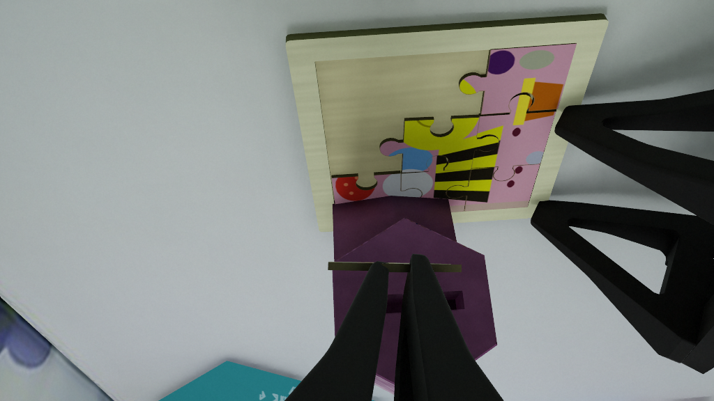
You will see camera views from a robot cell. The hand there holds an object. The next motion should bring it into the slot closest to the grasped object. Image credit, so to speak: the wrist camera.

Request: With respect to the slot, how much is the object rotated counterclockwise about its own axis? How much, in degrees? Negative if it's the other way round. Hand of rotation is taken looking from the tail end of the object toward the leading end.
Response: -4

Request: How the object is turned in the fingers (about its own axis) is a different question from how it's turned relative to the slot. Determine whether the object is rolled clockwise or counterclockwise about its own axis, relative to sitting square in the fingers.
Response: Counterclockwise

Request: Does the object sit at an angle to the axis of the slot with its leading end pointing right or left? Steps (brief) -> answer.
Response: Leading end at [379, 265]
30 mm back along its center line: [389, 266]
If it were straight, that would be at [385, 231]
The difference has a component of 3.6 px right
At about 4.23 px/mm, that's 3.6 / 4.23 = 0.9 mm
Its tail end leans asin(0.9 / 30) = 2° that way, so its leading end points left
Answer: Left

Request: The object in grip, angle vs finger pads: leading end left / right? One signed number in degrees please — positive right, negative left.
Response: -3

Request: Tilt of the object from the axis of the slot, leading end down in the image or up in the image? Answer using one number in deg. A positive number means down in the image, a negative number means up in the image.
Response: -16

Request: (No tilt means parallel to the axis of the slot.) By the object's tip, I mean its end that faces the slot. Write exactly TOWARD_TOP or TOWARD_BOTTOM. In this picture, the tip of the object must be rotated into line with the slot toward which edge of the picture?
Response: TOWARD_BOTTOM

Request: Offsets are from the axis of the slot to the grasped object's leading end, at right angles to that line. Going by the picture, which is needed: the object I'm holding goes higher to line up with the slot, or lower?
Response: lower

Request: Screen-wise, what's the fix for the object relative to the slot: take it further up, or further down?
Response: Take it further down on the screen.

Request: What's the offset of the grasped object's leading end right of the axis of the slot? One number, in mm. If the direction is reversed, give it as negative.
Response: -12.0

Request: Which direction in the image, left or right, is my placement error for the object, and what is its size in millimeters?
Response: Left, 12.0 mm
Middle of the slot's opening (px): [412, 302]
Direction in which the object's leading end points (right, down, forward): [-0.04, 0.10, 0.99]
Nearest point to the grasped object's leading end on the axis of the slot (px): [422, 282]
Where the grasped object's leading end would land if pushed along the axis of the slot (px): [376, 287]
